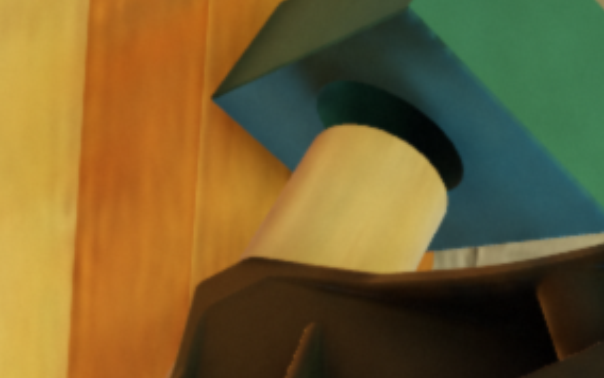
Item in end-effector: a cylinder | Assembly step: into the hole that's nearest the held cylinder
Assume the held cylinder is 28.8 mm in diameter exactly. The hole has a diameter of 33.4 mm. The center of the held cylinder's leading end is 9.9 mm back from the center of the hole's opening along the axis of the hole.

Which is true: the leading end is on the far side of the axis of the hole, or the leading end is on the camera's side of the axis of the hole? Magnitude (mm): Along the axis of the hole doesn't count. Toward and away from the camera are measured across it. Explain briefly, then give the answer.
Leading end at [379, 177], hole at [388, 139]
Gap along the axis ≈ 9.9 mm
Pushed straight in, it lands at [403, 138]
Its miss has a component of 8.8 px towards the camera
Scale that way ≈ 2.35 px/mm
Offset = 8.8 / 2.35 = 3.7 mm
Answer: 3.7 mm to the camera's side
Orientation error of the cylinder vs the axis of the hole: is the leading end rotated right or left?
Left
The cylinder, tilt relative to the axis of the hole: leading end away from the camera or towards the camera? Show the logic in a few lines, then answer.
If it were straight, the cylinder would be seen about 65° from end-on
It's seen about 55° from end-on
Its tail end leans 65 - 55 = 10° towards the camera, so its leading end points away from the camera
Answer: Away
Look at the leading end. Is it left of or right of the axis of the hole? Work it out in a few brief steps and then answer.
Leading end at [379, 177], hole at [388, 139]
Gap along the axis ≈ 9.9 mm
Pushed straight in, it lands at [403, 138]
Its miss has a component of 12.8 px right
Scale that way ≈ 5.06 px/mm
Offset = 12.8 / 5.06 = 2.5 mm
Answer: Right
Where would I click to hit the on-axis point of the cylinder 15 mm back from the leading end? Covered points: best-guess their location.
[346, 234]
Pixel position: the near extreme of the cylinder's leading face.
[404, 138]
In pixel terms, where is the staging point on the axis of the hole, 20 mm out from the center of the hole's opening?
[338, 217]
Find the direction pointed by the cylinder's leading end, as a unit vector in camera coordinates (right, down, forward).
[0.42, -0.76, 0.50]
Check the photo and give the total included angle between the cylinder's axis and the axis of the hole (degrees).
10
